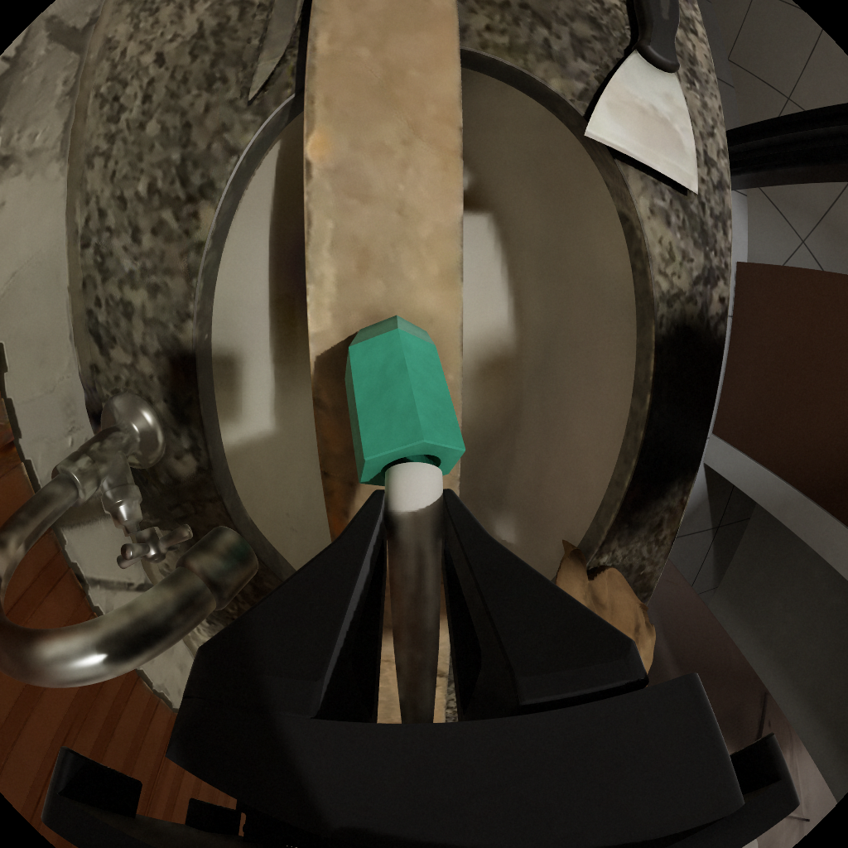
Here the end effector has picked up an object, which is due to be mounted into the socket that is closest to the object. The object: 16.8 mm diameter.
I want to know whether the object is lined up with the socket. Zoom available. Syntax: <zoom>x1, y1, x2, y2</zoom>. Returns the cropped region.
<zoom>270, 380, 580, 690</zoom>
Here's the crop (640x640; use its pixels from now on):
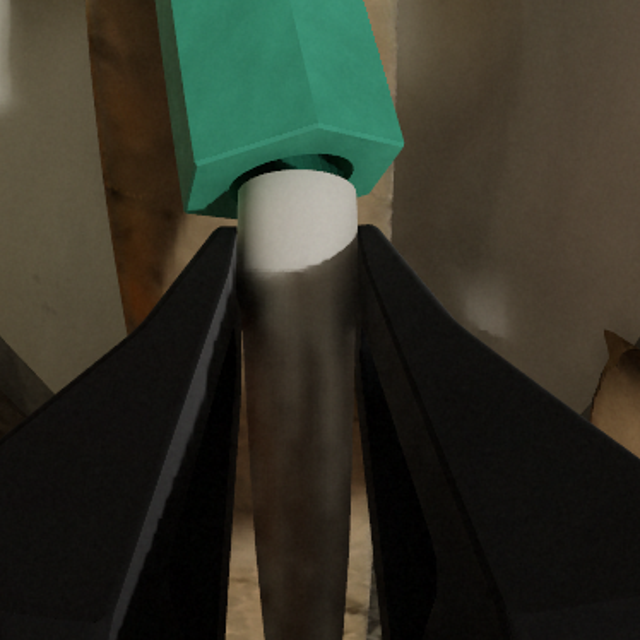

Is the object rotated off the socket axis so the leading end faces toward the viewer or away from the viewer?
Away

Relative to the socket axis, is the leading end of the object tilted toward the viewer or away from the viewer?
Away

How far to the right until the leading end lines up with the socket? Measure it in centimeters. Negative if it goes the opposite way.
-0.04

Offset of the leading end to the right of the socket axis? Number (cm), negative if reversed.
0.04

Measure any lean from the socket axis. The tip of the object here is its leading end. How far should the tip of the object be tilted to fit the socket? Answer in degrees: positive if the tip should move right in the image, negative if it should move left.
-10°

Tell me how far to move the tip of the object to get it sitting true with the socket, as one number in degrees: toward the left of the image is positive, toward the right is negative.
10°

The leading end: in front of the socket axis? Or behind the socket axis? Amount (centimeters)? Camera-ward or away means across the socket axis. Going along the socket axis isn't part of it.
0.22 cm in front

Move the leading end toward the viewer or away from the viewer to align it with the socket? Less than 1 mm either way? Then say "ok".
Away

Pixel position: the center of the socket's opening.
[291, 181]

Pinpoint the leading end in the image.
[297, 195]

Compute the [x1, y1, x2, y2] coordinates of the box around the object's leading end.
[238, 169, 356, 218]

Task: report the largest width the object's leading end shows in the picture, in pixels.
118

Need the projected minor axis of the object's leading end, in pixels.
49

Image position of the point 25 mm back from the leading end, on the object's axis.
[299, 368]

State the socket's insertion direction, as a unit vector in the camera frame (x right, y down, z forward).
[-0.21, -0.86, 0.46]

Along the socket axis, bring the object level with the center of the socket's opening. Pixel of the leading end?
[292, 175]

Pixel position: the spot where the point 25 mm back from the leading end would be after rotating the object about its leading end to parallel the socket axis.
[334, 366]

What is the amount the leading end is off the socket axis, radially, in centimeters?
0.22
